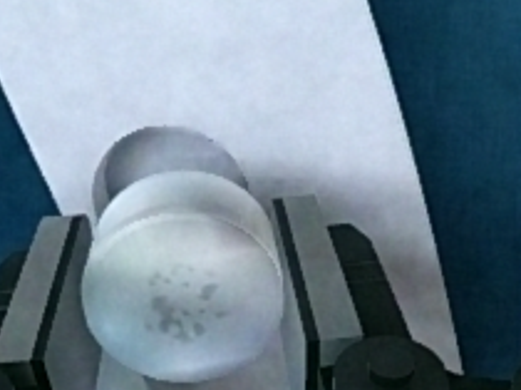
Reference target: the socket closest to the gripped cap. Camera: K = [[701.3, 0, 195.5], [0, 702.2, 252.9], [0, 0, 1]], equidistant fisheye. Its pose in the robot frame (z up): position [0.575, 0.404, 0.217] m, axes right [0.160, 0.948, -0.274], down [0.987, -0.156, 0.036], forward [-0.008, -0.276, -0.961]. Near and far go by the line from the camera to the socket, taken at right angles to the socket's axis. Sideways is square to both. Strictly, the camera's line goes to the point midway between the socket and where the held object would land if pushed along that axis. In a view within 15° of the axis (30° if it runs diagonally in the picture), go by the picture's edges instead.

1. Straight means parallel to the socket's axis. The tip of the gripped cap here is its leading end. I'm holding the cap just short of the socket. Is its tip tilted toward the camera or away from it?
Away from the camera.
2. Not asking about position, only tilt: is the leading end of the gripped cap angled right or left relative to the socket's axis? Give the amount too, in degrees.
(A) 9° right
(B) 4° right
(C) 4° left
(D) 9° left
D
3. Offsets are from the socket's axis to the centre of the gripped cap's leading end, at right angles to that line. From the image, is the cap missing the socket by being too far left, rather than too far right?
No
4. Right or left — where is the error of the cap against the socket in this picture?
Right
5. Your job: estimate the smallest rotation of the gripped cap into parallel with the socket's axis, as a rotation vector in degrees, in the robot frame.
[8, -2, -4]
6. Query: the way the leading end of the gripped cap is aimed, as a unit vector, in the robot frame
[-0.48, -0.16, -0.86]
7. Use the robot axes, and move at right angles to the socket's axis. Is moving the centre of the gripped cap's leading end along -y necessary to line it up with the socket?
yes
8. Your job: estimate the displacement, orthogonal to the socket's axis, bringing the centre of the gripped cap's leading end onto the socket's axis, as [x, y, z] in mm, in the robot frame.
[0.6, -8.4, -0.3]
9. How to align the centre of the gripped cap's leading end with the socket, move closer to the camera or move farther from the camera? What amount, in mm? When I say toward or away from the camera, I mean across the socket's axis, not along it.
farther, 5.6 mm
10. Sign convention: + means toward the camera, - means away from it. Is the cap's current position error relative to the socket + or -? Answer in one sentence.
The error is +.
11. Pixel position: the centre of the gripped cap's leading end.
(184,255)
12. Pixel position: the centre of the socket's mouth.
(170,202)
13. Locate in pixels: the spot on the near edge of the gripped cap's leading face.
(220,176)
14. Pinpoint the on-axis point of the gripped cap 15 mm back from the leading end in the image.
(182,305)
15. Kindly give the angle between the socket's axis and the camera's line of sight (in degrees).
27°
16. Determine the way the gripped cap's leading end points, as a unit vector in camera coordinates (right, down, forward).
[0.01, -0.48, 0.88]
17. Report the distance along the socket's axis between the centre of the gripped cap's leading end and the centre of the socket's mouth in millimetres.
25.7 mm
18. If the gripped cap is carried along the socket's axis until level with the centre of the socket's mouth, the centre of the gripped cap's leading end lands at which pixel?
(209,192)
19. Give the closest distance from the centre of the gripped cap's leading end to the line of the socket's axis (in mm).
8.4 mm
